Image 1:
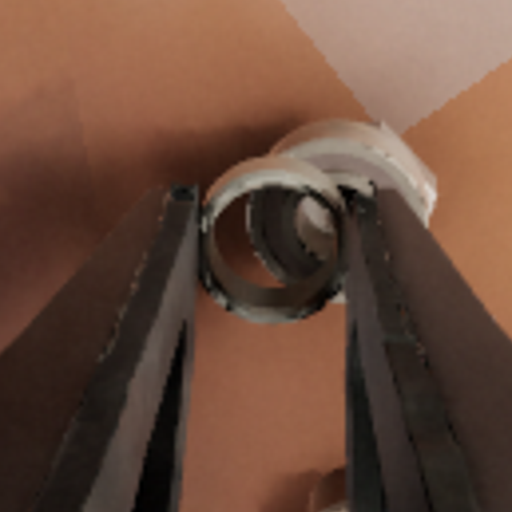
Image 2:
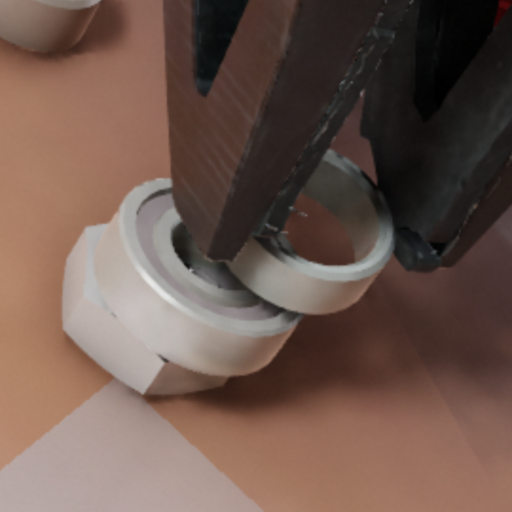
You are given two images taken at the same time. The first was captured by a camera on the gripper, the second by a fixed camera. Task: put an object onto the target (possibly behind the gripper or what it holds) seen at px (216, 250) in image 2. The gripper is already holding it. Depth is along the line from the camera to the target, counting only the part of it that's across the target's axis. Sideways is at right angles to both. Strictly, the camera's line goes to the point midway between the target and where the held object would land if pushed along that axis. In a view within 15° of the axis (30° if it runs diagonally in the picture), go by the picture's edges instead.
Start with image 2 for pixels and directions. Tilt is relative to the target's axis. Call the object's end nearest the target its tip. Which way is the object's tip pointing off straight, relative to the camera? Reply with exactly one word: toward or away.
away

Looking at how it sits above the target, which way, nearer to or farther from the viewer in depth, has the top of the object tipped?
Toward the viewer

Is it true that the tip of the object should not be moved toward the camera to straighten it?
No

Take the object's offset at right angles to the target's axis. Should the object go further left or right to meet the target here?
left

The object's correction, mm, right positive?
-5.8 mm

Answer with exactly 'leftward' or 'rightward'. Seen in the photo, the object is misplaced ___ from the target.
rightward

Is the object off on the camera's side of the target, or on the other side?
the other side

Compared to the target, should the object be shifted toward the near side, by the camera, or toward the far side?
Toward the near side, 4.0 mm.
